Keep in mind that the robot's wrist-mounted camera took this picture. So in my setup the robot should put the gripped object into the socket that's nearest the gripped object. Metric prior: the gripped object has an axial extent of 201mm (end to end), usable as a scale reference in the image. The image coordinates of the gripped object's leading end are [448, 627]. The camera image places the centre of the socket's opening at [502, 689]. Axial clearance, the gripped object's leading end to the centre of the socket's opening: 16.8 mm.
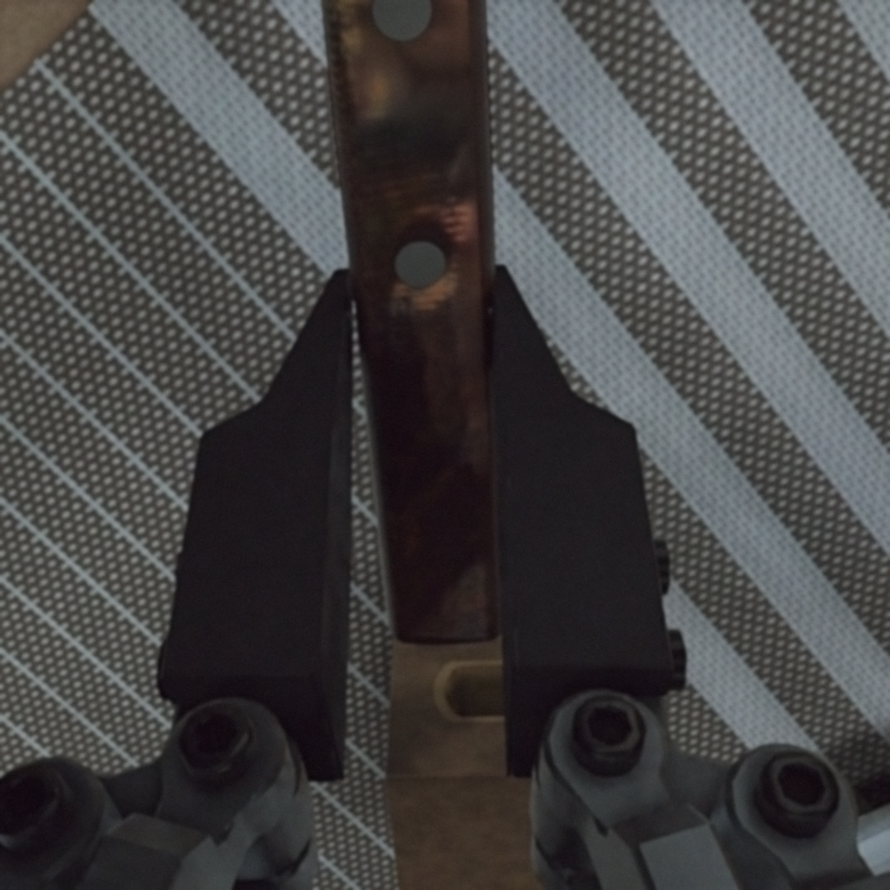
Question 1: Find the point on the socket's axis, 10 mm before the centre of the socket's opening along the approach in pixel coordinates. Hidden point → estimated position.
[502, 647]
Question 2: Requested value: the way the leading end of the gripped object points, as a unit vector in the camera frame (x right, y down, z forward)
[0.05, 0.80, 0.60]
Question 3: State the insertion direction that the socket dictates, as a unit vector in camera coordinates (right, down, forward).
[0.04, 0.80, 0.60]
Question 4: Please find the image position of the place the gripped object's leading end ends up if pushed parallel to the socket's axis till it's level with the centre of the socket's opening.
[452, 700]
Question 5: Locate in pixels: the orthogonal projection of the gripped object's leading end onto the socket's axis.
[501, 616]
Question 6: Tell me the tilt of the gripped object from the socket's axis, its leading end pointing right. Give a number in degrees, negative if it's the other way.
0
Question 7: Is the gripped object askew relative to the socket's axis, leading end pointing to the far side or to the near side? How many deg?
0°
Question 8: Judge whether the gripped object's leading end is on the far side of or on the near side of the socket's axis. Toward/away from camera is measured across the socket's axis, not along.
Near side
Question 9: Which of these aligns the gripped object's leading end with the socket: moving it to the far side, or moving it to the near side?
Far side
